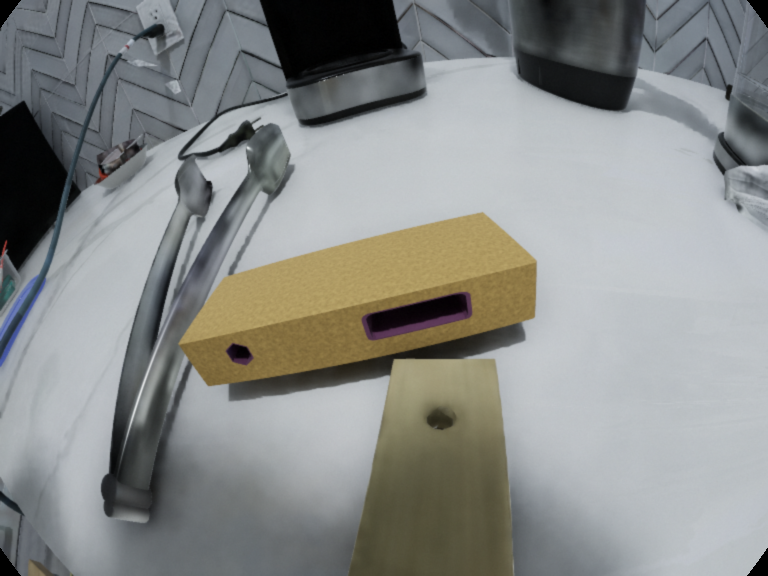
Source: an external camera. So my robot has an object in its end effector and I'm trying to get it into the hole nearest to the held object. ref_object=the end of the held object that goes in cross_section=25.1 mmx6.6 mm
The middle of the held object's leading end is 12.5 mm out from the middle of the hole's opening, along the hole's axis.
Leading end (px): (444, 366)
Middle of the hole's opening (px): (418, 316)
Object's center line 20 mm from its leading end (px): (444, 426)
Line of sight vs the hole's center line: 36.4 deg
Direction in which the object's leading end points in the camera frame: [0.16, -0.39, 0.91]
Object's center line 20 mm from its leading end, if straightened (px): (464, 432)
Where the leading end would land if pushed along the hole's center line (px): (435, 335)

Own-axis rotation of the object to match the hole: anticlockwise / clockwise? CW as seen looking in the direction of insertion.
Anticlockwise

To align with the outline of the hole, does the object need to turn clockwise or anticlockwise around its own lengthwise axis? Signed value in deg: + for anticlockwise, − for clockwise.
9.5

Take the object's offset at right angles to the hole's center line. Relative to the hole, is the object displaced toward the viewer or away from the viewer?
Away from the viewer

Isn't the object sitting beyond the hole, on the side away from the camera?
Yes

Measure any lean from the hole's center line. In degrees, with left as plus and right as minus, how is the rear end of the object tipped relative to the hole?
+10.1°

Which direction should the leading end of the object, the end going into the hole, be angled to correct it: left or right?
left

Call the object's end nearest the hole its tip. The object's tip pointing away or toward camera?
away

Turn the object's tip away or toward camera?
toward
